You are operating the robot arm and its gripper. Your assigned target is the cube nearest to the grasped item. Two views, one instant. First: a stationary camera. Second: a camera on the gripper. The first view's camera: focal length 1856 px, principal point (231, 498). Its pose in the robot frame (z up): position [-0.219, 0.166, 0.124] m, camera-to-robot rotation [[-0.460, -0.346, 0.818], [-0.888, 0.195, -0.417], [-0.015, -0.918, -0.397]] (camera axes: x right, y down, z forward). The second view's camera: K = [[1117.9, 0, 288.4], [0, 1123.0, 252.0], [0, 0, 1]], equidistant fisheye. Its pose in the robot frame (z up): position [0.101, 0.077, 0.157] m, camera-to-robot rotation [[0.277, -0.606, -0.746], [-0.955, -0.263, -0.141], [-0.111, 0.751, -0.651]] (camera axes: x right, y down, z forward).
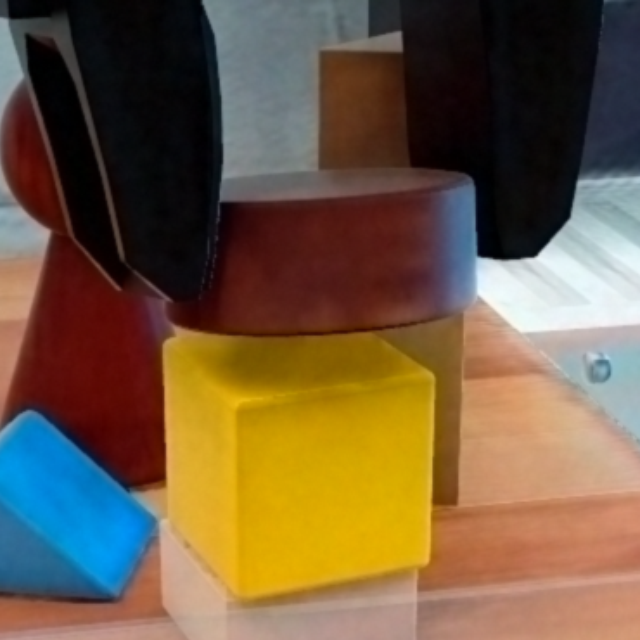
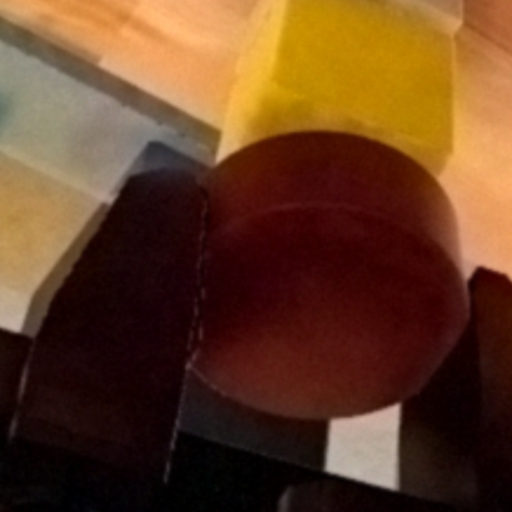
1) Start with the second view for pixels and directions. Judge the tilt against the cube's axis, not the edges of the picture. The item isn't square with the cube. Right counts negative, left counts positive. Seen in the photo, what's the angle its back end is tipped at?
-3°

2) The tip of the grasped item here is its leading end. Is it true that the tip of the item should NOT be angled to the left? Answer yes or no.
yes

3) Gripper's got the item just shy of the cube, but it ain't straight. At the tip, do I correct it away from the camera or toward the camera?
Toward

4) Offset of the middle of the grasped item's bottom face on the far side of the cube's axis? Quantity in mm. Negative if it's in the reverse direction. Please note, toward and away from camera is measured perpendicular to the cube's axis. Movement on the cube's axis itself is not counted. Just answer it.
4.7

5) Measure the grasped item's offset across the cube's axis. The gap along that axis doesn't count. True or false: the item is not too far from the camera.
False
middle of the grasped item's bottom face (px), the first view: (320, 311)
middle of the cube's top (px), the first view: (294, 353)
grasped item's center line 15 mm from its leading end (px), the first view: (314, 195)
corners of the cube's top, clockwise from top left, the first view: (159, 336), (347, 310), (439, 372), (234, 402)
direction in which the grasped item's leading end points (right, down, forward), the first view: [0.06, 0.97, 0.25]
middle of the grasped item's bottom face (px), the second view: (319, 243)
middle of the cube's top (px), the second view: (325, 185)
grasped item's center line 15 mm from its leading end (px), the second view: (317, 315)
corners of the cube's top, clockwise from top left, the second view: (270, 84), (457, 157), (371, 272), (202, 212)
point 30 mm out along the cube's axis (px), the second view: (304, 353)
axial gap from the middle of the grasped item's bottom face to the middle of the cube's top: 7.0 mm
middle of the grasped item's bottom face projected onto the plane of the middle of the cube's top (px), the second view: (324, 208)
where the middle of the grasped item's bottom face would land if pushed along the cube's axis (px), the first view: (320, 362)

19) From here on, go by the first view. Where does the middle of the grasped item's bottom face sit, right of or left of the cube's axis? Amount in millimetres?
right, 3.4 mm

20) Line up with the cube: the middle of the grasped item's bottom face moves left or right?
left

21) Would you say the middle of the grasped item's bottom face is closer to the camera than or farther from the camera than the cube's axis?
closer

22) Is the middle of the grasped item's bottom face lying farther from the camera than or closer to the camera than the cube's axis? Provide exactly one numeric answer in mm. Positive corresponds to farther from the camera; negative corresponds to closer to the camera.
-3.3
